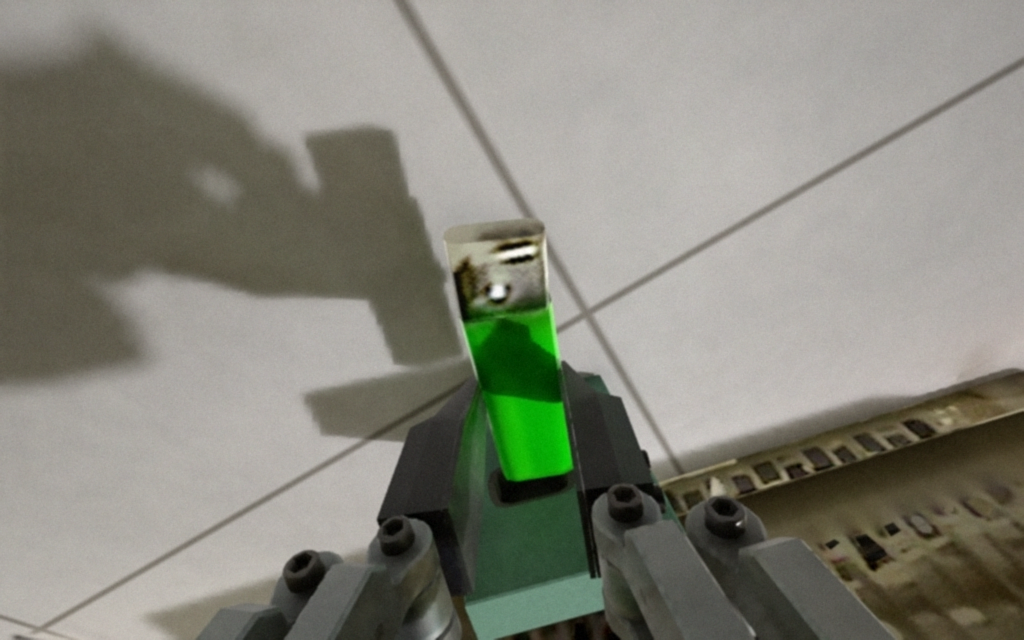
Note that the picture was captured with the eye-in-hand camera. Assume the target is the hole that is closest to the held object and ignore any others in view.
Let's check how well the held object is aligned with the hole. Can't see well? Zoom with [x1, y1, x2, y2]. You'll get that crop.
[340, 180, 740, 580]
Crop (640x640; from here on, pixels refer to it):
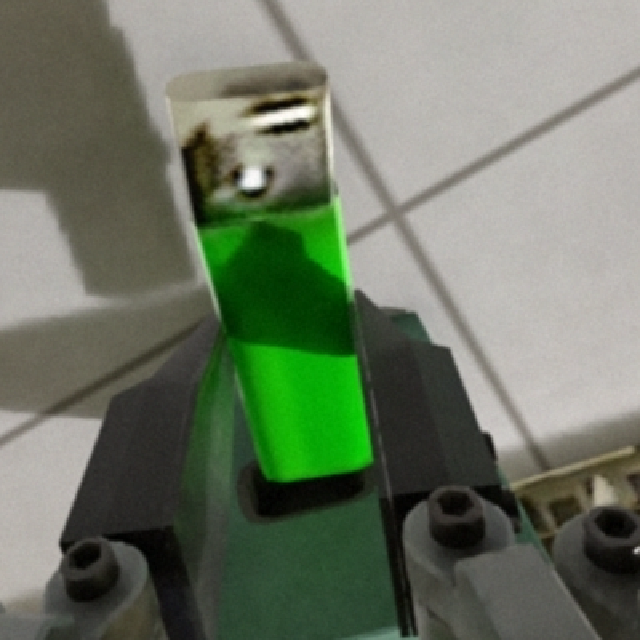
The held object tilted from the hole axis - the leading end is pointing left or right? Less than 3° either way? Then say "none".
none
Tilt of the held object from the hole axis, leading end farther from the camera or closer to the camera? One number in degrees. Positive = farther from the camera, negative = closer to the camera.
0
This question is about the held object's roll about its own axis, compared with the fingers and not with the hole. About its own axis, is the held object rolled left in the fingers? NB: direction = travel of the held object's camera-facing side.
No
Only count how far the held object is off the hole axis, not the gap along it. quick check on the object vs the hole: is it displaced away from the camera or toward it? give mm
toward the camera, 3 mm
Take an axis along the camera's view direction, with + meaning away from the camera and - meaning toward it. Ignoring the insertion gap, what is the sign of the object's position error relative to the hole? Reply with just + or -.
-
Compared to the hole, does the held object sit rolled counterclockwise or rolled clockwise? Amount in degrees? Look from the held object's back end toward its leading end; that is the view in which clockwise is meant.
7° clockwise
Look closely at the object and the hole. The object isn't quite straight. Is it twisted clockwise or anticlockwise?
clockwise
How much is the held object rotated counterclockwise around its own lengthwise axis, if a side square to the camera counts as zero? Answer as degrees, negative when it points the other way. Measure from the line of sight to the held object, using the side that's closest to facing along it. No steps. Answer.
-3
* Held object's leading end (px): (316, 451)
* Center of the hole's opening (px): (305, 479)
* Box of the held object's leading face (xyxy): [260, 422, 374, 482]
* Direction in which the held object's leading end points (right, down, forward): [0.16, 0.82, 0.54]
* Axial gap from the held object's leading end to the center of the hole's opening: 12 mm
